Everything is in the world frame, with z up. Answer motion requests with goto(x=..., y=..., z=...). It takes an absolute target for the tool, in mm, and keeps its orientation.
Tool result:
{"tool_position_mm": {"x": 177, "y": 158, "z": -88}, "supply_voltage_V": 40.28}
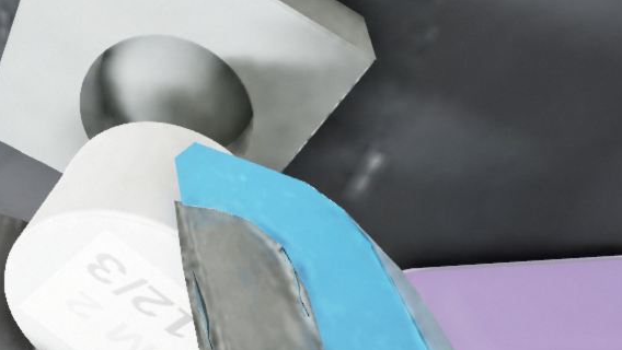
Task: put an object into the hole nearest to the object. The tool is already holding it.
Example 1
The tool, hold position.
goto(x=177, y=158, z=-88)
